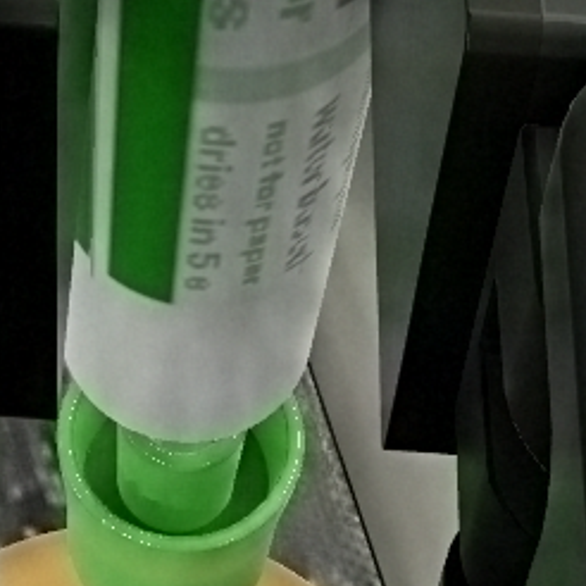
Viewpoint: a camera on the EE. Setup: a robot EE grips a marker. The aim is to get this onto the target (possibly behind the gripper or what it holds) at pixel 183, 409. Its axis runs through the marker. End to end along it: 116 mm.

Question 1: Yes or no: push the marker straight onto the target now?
No. Tilt the marker's top 3° to the near side, pivoting on its lower end. Then guide it straight on.
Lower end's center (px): (185, 333)
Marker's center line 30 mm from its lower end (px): (214, 77)
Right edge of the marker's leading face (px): (309, 347)
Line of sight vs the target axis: 24°
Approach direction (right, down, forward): [0.01, 0.41, 0.91]
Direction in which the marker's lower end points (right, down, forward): [0.00, 0.45, 0.89]
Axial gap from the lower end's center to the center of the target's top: 13 mm
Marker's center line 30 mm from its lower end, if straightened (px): (210, 98)
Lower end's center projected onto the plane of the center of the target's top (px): (176, 410)
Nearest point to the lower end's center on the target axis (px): (192, 332)
